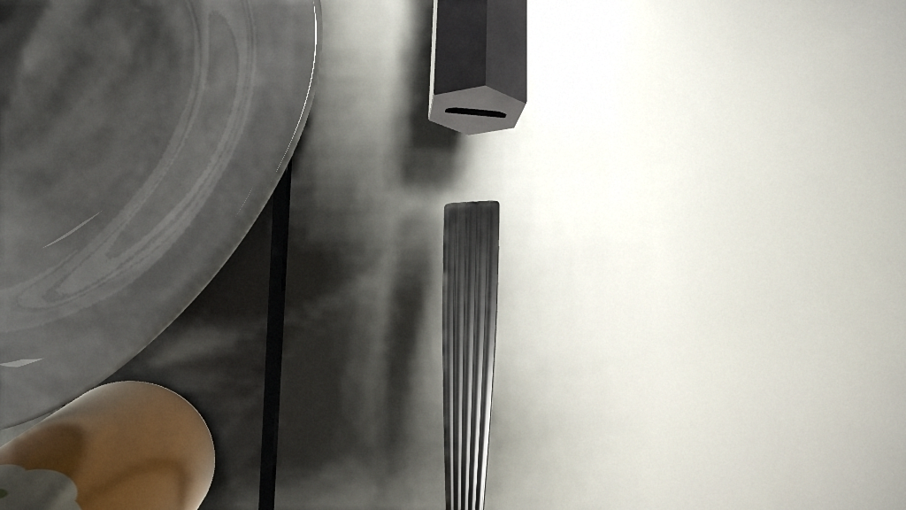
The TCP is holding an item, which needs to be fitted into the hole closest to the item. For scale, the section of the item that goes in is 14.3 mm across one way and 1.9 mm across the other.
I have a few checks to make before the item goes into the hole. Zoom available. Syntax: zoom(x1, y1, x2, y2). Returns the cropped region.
zoom(300, 40, 640, 380)
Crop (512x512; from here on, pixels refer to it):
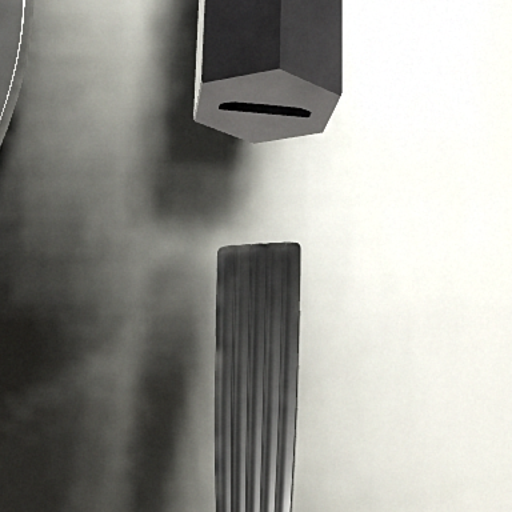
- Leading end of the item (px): (259, 243)
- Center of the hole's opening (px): (265, 109)
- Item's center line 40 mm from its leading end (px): (254, 481)
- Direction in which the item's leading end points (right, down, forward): [0.03, -0.95, 0.31]
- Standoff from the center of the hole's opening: 21.7 mm
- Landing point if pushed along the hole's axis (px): (261, 127)
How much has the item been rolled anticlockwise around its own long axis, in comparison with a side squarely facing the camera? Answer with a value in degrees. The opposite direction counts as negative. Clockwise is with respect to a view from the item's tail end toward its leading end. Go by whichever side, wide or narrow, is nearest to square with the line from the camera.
10.8
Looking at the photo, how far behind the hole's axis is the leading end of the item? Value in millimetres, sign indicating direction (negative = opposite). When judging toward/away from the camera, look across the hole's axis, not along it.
6.4
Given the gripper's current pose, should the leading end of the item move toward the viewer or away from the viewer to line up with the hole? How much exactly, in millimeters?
Toward, 6.4 mm
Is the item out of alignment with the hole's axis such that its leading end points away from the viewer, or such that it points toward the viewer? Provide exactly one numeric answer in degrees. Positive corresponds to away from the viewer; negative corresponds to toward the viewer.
2.4
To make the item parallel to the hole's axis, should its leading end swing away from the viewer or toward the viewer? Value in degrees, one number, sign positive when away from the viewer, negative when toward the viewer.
-2.4
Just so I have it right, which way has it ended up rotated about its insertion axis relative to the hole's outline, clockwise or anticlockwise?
Anticlockwise
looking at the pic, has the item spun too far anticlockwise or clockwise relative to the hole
anticlockwise
